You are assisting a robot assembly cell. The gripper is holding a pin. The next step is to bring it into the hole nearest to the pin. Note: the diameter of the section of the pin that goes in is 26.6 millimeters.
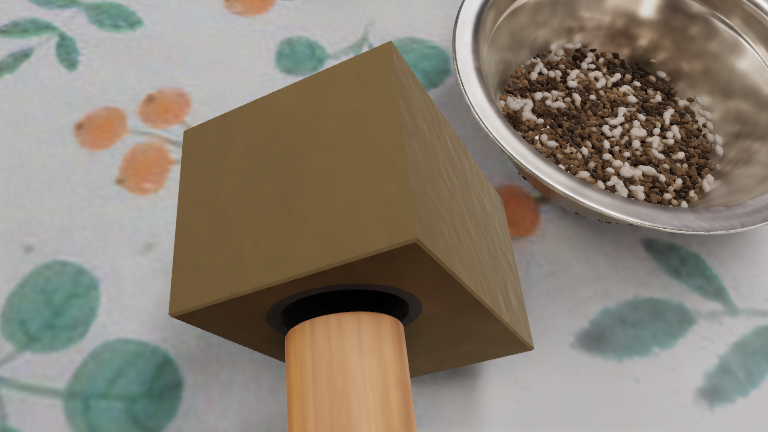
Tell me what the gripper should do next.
Tilt the pin's rear end 2 deg closer to the camera, pivoting on its leading end. Then guide it straight in.
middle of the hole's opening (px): [345, 315]
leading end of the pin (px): [344, 330]
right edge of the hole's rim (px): [410, 311]
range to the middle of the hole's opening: 14.6 cm
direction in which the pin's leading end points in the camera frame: [-0.11, -0.88, 0.46]
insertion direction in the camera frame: [-0.09, -0.86, 0.50]
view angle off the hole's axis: 69 deg
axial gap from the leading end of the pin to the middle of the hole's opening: 3 mm
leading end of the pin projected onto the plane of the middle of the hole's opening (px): [343, 316]
